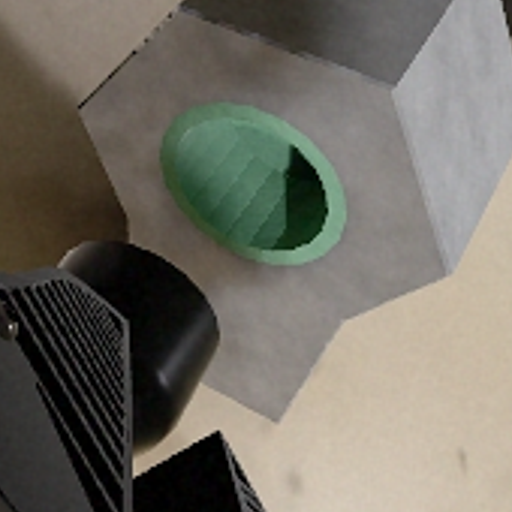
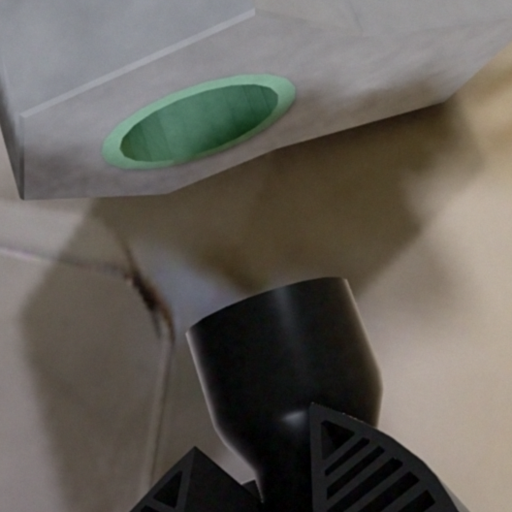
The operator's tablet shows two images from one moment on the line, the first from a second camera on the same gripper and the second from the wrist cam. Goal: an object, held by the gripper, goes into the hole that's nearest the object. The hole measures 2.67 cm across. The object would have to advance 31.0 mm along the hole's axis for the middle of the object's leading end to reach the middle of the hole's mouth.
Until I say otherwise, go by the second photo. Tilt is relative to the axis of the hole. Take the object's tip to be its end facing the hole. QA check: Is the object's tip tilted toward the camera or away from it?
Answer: The tip is tilted 5° away from the camera.

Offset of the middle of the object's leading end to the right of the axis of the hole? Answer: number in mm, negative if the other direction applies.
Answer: 0.3

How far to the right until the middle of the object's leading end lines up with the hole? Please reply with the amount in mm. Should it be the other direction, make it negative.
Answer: -0.3

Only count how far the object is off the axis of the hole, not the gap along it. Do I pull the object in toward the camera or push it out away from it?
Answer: Pull it in toward the camera, 3.4 mm.
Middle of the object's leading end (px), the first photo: [136, 309]
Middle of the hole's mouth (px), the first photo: [248, 187]
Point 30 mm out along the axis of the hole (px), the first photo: [158, 307]
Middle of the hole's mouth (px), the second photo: [200, 125]
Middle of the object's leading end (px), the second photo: [266, 309]
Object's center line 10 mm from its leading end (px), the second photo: [288, 371]
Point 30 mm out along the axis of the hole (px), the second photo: [261, 301]
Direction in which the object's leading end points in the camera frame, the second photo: [-0.30, -0.89, 0.33]
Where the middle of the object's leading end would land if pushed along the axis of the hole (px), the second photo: [204, 131]
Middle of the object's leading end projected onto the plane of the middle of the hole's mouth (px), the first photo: [230, 185]

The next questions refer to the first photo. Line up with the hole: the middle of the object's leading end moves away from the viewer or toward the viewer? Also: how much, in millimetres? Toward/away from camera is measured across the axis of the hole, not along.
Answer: Toward, 2.3 mm

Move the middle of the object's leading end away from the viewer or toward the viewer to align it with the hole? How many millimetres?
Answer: Toward, 2.3 mm
